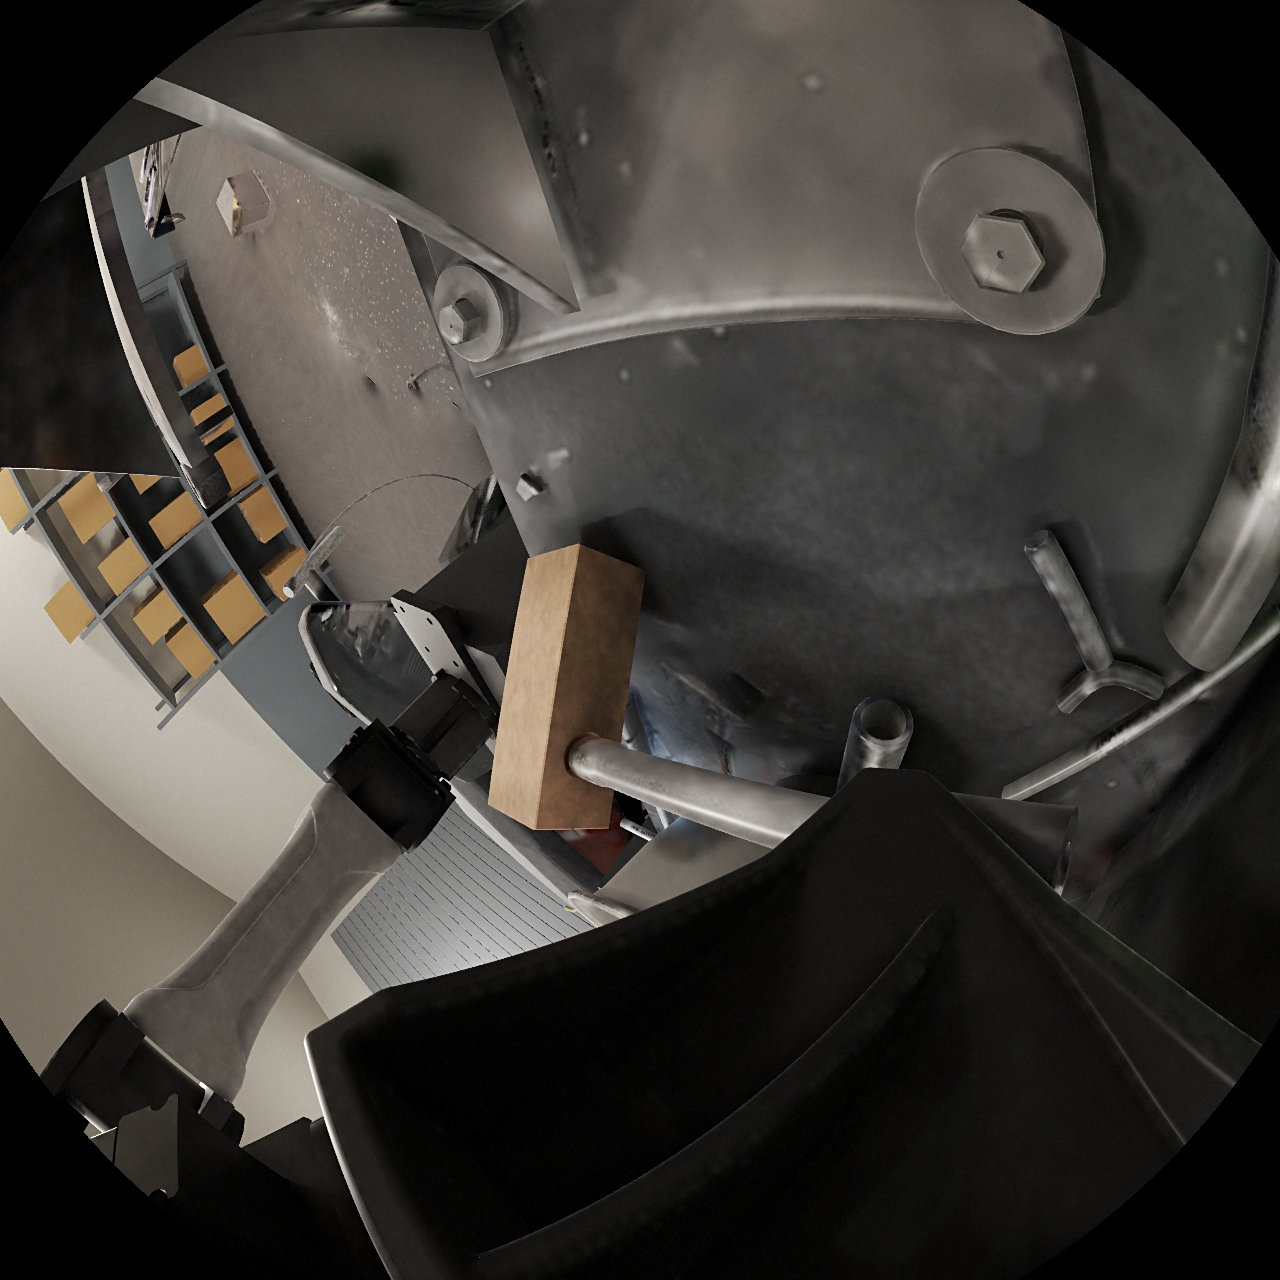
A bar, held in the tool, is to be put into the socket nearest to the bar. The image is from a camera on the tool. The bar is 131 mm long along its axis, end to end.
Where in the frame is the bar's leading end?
[588, 756]

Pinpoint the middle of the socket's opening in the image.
[584, 755]

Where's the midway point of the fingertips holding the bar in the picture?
[903, 818]

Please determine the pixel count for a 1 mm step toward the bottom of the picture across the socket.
3.1

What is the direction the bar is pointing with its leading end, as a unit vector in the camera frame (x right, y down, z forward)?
[-0.54, 0.04, 0.84]

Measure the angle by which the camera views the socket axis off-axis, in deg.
37.5 degrees

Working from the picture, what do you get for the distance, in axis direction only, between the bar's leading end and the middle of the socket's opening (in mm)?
2.1 mm

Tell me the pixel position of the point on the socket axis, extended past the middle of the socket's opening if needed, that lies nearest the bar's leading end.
[588, 756]

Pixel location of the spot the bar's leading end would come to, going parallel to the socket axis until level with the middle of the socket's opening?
[584, 755]

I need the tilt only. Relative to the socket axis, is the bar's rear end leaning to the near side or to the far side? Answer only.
near side

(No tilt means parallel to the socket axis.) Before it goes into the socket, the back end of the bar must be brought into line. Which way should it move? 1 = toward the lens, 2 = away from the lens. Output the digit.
2
